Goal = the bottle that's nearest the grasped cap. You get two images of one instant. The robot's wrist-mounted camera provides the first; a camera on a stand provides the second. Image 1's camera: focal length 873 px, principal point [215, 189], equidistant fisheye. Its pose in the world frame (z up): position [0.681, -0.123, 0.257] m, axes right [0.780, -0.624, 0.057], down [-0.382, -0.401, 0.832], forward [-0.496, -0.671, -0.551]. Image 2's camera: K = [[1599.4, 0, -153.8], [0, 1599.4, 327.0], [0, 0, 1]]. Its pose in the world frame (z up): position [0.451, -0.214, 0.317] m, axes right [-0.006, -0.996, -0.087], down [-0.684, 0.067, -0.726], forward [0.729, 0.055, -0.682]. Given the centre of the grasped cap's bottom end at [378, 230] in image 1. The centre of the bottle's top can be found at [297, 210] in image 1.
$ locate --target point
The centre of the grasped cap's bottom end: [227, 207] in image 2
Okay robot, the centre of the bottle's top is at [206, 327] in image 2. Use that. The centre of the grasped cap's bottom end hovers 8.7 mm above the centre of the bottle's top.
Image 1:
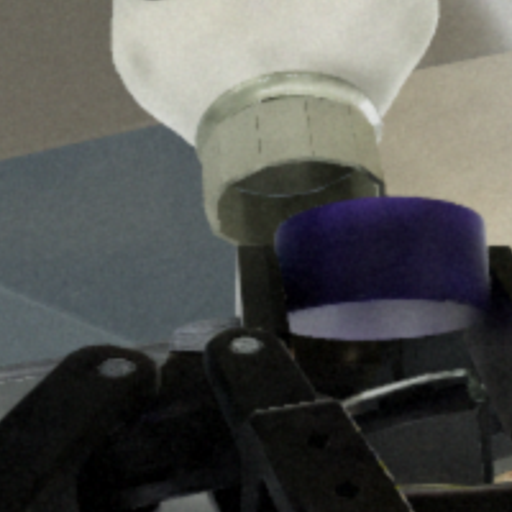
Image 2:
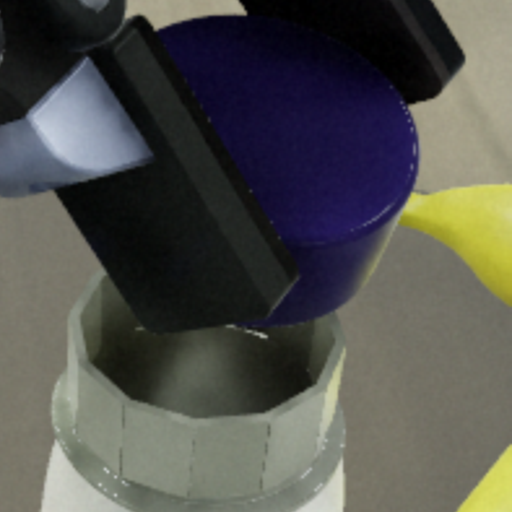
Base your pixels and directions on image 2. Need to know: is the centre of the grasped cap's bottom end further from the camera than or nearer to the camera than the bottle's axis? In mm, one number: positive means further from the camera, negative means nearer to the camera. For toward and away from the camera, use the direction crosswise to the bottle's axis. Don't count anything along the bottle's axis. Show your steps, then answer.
Image 2: leading end at [227, 207], bottle at [206, 327]
Image 1: leading end at [378, 230], bottle at [297, 210]
Let g be the gap along the axis, d the offset away from image 2's camera, and s the offset to the right in image 2
s ≈ 1.4 mm
In image 2 it looks 16.6 mm out along the axis: 0.73 g + 0.68 d = 16.6
In image 1 it looks 14.8 mm across the axis (right is positive): 0.96 d + 0.29 s = 14.8
Solving: g = 8.8 mm, d = 15.0 mm
So: 15.0
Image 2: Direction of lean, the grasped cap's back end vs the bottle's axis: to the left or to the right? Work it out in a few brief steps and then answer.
Leading end at [227, 207]
10 mm back along its center line: [248, 159]
If it were straight, that would be at [233, 148]
The difference has a component of 15.3 px to the right
At about 7.78 px/mm, that's 15.3 / 7.78 = 2.0 mm
Its back end leans asin(2.0 / 10) = 12° that way, so its leading end points to the left
So: Right
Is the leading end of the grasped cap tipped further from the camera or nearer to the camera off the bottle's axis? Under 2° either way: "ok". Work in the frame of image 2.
Further
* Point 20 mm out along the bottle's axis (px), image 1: [308, 300]
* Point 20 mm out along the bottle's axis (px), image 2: [216, 211]
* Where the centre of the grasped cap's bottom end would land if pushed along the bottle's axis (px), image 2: [223, 255]
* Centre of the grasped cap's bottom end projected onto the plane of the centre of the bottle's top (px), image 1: [371, 192]
